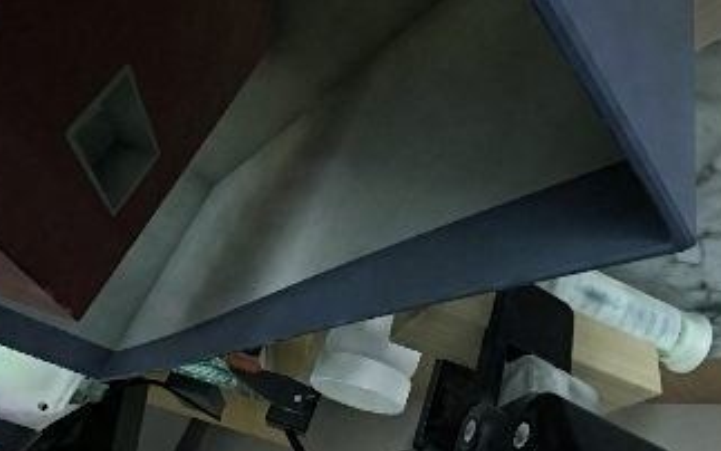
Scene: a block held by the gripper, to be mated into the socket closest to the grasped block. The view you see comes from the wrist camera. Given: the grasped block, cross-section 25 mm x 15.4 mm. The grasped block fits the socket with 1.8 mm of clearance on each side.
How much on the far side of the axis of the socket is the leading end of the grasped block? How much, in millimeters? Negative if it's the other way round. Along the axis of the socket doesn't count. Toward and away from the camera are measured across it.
1
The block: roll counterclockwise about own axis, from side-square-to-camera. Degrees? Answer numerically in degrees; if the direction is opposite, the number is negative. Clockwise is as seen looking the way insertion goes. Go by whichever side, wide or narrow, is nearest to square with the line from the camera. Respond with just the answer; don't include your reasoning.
-32
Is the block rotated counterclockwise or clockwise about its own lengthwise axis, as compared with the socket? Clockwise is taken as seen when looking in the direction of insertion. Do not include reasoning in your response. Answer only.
Clockwise
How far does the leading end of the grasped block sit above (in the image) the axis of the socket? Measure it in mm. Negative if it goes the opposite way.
-10
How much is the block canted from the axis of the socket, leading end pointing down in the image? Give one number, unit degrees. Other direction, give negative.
-1
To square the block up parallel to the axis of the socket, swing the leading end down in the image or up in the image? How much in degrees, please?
Down, 1°
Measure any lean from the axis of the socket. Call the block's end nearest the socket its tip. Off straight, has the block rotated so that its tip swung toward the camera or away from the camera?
Toward the camera
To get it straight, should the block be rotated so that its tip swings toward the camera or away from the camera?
Away from the camera
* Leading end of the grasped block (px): (412, 297)
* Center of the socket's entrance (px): (120, 145)
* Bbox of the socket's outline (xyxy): [72, 72, 156, 209]
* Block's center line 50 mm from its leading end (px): (567, 357)
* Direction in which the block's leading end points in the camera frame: [-0.86, -0.37, -0.36]
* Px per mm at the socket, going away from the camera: 2.4
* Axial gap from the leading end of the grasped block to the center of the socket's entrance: 75 mm
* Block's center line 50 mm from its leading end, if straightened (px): (586, 362)
